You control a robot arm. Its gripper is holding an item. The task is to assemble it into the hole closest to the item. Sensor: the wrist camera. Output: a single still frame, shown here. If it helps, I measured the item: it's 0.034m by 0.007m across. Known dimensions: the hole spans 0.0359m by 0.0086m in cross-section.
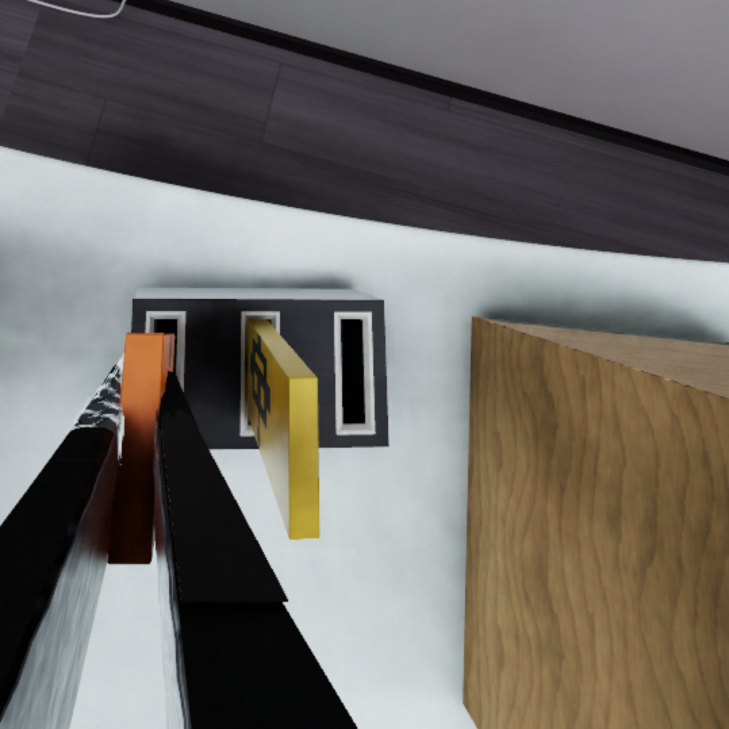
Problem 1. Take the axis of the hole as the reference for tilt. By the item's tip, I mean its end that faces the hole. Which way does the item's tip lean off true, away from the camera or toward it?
Away

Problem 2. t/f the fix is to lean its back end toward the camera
false

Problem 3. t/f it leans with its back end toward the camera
true

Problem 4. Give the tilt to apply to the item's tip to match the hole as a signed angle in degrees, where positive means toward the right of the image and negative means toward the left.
-2°

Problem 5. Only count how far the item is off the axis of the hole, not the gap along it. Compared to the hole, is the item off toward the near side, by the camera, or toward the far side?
Toward the far side, 3.1 mm.

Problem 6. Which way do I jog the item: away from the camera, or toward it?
toward

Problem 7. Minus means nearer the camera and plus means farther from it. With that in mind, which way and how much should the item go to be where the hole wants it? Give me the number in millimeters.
-3.1 mm
